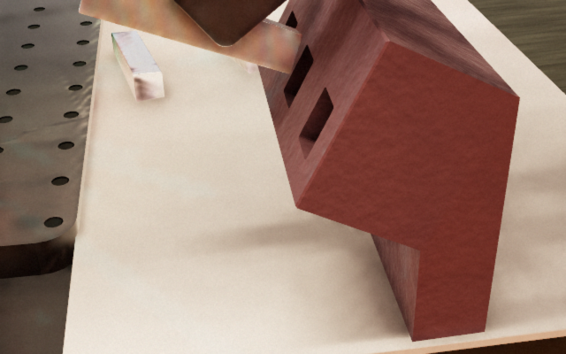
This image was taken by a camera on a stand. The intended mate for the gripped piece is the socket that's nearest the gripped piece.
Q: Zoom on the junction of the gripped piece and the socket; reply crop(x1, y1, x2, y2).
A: crop(110, 0, 370, 260)
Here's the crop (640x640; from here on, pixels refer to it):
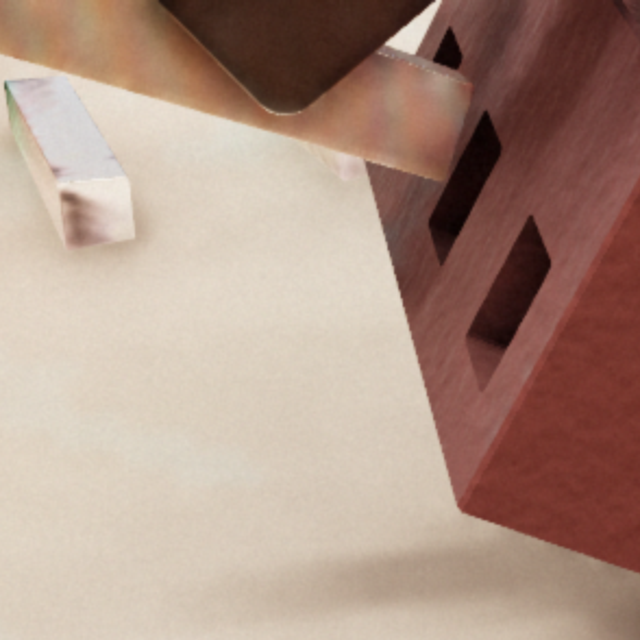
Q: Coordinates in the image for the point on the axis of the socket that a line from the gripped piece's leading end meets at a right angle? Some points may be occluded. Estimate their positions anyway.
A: [437, 176]
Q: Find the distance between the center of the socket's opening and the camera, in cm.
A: 22.2 cm
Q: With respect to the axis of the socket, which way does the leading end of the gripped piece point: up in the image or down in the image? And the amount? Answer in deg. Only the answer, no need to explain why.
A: 5° up
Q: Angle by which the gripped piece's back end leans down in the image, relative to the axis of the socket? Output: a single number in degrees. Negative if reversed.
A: 5
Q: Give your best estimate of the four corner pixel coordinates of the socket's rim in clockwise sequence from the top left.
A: [485, 107], [503, 148], [441, 268], [426, 223]
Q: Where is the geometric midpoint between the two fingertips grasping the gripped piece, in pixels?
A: [212, 11]
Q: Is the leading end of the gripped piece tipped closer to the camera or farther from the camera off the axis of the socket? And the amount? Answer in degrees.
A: 2° closer
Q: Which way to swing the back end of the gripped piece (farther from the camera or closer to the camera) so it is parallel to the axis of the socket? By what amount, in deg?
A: 2° closer
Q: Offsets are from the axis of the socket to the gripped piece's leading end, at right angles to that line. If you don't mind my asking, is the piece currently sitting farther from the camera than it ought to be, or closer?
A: farther
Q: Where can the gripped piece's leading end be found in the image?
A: [453, 127]
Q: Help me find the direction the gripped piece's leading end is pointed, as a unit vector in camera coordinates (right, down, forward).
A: [0.93, 0.25, 0.28]
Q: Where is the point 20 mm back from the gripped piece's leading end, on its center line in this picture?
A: [282, 73]
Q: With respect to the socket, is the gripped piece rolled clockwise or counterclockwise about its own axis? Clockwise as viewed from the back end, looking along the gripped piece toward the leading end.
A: Counterclockwise
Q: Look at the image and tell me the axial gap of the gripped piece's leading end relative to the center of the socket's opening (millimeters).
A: 3.3
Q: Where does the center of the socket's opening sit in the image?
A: [463, 187]
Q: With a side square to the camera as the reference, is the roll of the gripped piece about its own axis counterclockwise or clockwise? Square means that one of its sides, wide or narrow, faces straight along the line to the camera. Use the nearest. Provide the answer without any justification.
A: Clockwise
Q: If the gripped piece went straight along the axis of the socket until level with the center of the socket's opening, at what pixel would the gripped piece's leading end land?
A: [479, 137]
